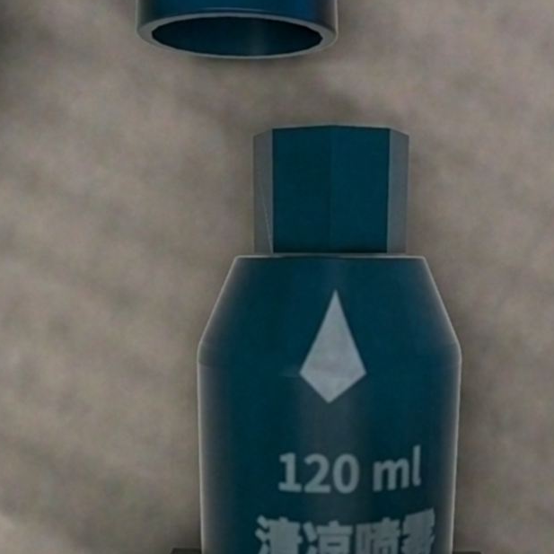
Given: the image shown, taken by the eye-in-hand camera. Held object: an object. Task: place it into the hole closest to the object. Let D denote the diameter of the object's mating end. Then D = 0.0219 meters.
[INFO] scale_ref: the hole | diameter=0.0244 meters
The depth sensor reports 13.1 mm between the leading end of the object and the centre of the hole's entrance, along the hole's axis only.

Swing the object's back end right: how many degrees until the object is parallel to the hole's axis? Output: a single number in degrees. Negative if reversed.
-1
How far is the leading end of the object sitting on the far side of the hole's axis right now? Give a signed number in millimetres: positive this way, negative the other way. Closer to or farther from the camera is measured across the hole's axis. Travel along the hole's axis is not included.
1
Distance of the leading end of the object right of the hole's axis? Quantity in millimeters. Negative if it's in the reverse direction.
14
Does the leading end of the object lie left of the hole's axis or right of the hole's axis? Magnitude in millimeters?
14 mm right
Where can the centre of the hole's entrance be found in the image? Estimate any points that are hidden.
(237, 38)
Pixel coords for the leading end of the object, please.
(330, 135)
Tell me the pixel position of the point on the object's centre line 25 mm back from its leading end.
(328, 302)
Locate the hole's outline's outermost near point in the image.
(232, 16)
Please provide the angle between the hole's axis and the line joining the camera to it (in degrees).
78
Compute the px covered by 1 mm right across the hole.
6.8
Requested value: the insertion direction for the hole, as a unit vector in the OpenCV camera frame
[0.01, -0.97, -0.24]
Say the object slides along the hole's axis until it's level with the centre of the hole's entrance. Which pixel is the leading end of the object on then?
(332, 41)
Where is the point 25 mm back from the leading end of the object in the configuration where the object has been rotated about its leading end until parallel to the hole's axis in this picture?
(327, 302)
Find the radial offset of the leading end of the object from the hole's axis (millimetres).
14
